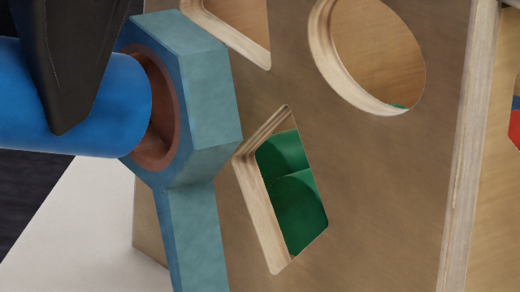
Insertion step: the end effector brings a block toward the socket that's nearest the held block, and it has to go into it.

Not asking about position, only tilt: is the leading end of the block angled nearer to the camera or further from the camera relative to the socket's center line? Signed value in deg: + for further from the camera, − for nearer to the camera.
13

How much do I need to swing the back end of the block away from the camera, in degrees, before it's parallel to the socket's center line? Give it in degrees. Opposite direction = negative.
13

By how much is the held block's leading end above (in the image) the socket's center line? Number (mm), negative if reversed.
1.9

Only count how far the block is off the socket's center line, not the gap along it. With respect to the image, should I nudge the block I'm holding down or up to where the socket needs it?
down
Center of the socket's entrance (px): (144, 107)
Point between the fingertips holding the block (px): (33, 116)
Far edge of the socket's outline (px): (116, 113)
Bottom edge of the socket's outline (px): (155, 161)
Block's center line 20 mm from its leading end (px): (61, 99)
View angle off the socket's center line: 59°
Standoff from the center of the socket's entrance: 8.7 mm
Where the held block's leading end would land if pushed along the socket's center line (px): (143, 100)
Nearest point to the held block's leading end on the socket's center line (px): (117, 113)
